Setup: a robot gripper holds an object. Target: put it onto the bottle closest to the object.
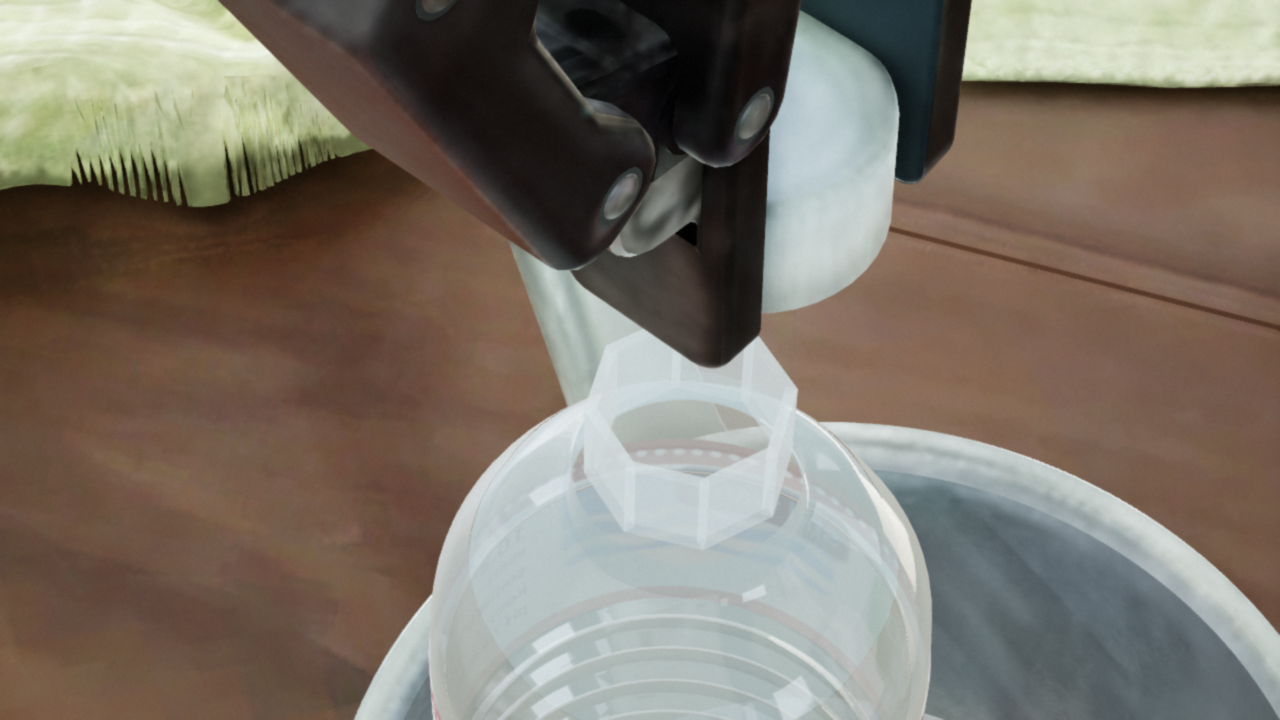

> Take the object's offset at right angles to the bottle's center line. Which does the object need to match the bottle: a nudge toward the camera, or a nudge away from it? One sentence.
It needs a nudge toward the camera.
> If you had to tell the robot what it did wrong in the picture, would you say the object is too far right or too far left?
I'd say it's too far right.
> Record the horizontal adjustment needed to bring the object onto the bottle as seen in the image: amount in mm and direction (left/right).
5 mm left
